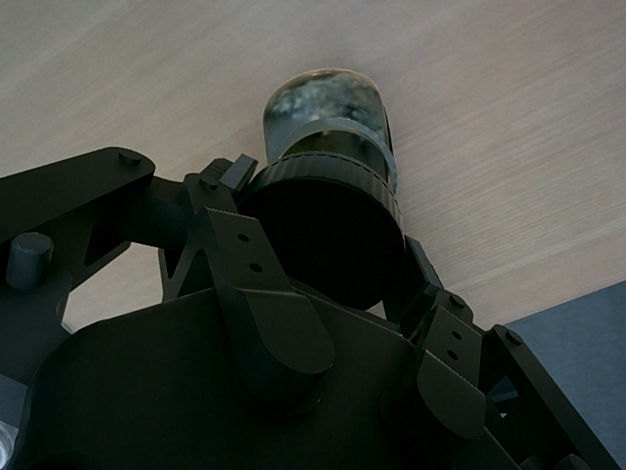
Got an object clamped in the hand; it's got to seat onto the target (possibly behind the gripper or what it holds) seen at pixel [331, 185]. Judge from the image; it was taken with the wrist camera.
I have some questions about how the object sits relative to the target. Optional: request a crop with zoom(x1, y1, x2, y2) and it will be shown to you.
zoom(160, 0, 480, 320)
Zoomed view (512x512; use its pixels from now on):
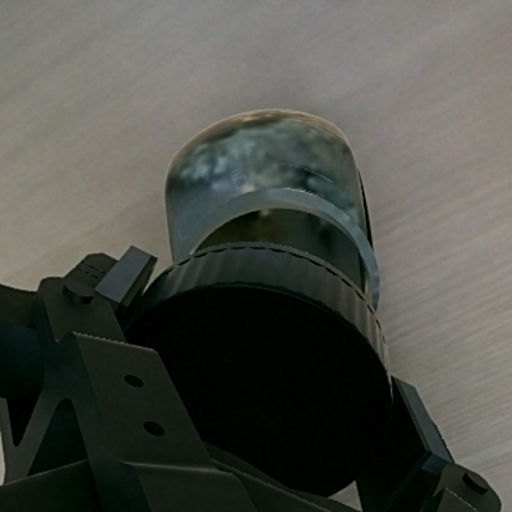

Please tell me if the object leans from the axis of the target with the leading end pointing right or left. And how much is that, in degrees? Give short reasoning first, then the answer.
Leading end at [254, 364]
10 mm back along its center line: [250, 388]
If it were straight, that would be at [255, 383]
The difference has a component of 4.6 px left
At about 4.29 px/mm, that's 4.6 / 4.29 = 1.1 mm
Its tail end leans asin(1.1 / 10) = 6° that way, so its leading end points right
Final answer: right, 6°

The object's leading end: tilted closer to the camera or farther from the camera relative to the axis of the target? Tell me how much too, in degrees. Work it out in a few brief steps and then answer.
Leading end at [254, 364]
10 mm back along its center line: [250, 388]
If it were straight, that would be at [255, 383]
The difference has a component of 4.2 px farther from the camera
At about 3.76 px/mm, that's 4.2 / 3.76 = 1.1 mm
Its tail end leans asin(1.1 / 10) = 6° that way, so its leading end points closer to the camera
Final answer: closer, 6°

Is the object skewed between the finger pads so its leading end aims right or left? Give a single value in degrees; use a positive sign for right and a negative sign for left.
0

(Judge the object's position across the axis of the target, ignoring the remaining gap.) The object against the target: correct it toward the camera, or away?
toward the camera

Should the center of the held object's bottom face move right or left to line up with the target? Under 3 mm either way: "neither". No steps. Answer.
right

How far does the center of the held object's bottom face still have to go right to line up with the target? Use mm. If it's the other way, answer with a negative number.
6.7

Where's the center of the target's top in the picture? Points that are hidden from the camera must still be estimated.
[275, 296]

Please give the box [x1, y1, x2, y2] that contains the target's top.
[170, 188, 379, 388]

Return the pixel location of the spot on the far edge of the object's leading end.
[263, 460]

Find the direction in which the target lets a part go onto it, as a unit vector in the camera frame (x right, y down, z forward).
[0.01, -0.47, 0.88]

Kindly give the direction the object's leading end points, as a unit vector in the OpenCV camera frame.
[0.10, -0.57, 0.82]
